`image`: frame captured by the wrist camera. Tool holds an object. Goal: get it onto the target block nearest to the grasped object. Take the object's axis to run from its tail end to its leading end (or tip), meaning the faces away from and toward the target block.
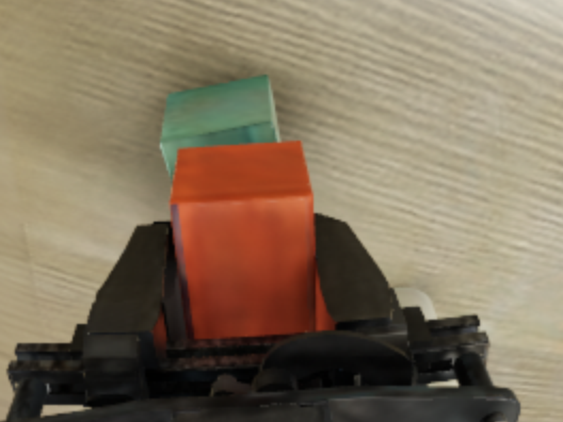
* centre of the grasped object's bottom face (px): (247, 247)
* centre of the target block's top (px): (240, 222)
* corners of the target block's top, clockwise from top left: (157, 142), (273, 119), (311, 290), (212, 307)
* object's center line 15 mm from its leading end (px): (248, 278)
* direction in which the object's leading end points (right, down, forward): [-0.01, -0.32, 0.95]
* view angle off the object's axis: 30°
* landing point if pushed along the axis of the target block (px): (246, 221)

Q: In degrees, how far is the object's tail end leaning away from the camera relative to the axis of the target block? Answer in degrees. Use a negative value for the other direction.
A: -9

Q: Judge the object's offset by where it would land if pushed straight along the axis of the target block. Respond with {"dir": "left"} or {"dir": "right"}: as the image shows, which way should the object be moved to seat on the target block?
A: {"dir": "left"}

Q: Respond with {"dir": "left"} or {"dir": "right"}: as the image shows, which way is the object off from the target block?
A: {"dir": "right"}

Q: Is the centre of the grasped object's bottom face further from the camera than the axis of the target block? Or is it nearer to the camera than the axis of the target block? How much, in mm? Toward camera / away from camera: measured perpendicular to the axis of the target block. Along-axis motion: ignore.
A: nearer, 0.3 mm

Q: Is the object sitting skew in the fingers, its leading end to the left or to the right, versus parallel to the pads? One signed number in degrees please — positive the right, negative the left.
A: 0

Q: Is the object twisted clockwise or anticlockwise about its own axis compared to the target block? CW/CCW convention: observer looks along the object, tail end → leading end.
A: clockwise

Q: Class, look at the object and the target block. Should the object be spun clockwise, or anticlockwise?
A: anticlockwise
